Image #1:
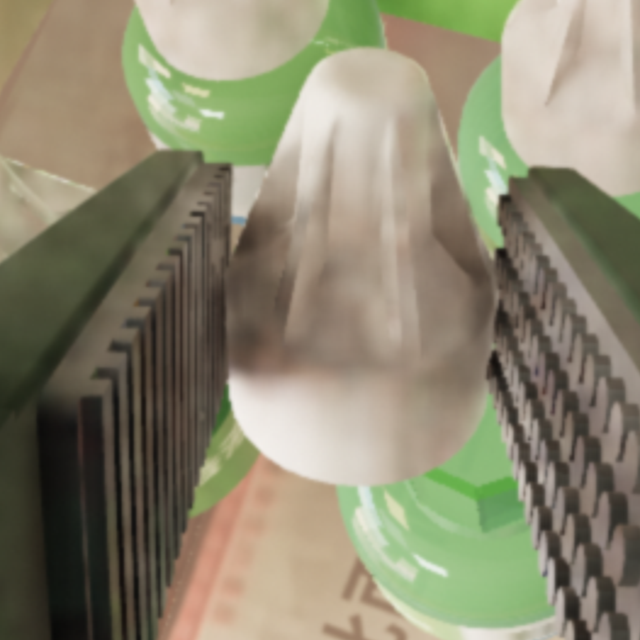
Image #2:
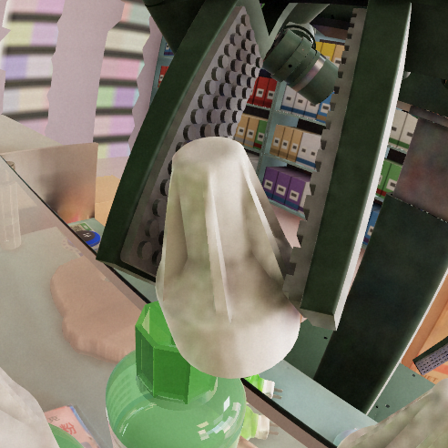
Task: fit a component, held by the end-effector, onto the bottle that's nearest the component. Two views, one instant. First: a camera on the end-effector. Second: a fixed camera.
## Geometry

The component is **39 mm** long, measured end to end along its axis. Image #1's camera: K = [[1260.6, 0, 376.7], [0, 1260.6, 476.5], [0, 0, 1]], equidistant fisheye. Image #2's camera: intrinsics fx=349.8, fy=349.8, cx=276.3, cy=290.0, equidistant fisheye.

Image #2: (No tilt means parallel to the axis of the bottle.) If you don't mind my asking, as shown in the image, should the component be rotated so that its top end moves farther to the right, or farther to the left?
Its top end should move 15° farther to the right.

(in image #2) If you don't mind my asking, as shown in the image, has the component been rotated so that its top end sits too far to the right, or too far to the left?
Its top end sits 15° too far to the left.

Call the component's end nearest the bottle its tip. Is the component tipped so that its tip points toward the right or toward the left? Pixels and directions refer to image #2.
Its tip points toward the right.

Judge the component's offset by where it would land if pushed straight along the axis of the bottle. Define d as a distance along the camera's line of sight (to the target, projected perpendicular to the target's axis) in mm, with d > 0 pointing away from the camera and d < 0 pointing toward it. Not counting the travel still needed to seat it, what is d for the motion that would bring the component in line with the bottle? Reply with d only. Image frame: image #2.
5

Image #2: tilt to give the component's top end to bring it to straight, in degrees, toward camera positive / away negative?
-18°

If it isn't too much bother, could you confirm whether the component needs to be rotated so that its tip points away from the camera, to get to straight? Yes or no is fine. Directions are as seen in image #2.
No

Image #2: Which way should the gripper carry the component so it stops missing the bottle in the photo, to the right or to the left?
It should carry it to the left.
